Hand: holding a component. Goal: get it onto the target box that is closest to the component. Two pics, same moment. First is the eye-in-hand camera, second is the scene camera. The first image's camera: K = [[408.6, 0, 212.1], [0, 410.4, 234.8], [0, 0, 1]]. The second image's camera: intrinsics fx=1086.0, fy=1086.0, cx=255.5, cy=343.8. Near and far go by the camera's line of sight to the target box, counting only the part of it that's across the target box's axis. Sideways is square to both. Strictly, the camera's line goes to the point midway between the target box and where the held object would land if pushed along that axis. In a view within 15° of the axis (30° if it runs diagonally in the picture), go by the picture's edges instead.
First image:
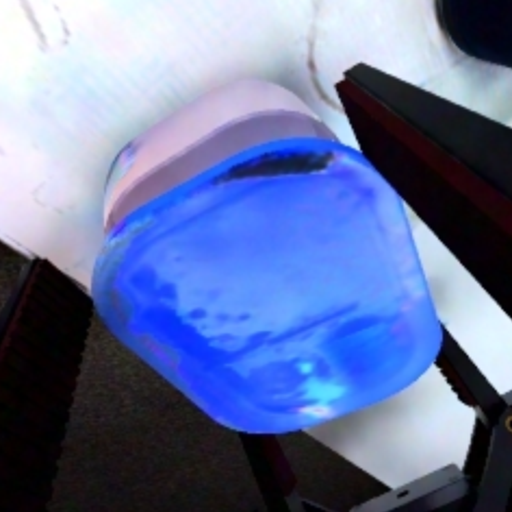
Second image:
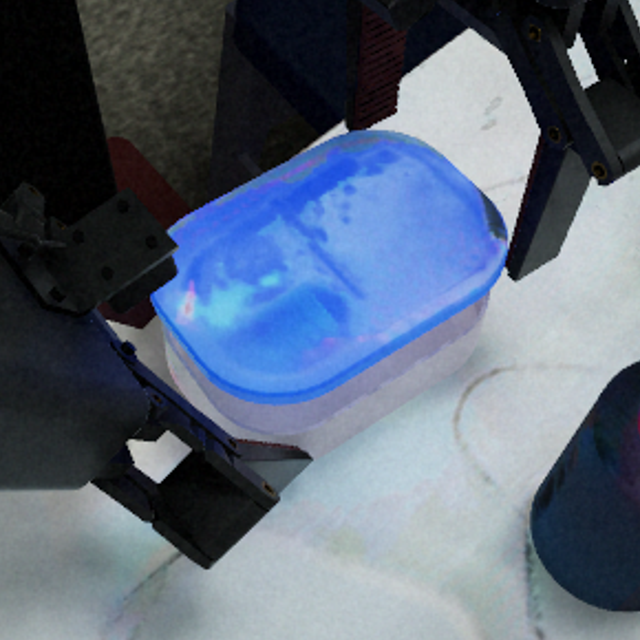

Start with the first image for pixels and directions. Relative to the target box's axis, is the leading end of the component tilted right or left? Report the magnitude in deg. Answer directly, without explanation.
Right, 5°
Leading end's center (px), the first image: (283, 320)
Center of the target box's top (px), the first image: (265, 274)
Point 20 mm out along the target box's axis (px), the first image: (281, 310)
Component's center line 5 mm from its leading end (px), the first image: (286, 331)
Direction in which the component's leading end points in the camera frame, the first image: [-0.10, -0.61, 0.79]
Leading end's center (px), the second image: (327, 260)
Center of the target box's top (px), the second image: (326, 295)
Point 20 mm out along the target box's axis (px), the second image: (328, 269)
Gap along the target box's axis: 24.7 mm
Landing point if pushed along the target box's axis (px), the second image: (325, 294)
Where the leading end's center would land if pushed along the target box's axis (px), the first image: (263, 275)
